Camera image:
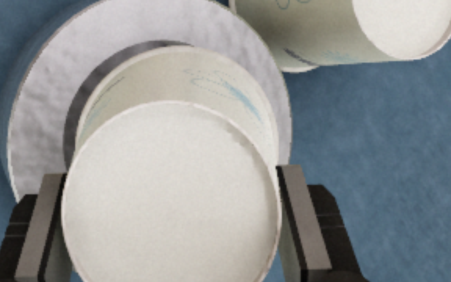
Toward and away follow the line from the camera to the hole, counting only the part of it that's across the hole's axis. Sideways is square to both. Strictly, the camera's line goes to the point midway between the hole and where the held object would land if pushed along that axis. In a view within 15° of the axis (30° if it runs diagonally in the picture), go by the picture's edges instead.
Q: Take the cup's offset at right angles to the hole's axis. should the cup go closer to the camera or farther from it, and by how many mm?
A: closer to the camera, 2 mm
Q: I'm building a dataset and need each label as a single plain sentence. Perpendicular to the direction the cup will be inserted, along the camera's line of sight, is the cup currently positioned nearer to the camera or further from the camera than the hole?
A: It is positioned further from the camera.
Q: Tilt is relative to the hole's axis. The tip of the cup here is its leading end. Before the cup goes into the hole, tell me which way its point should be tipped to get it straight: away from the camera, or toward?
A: Toward
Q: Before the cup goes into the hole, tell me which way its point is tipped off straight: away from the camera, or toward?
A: Away
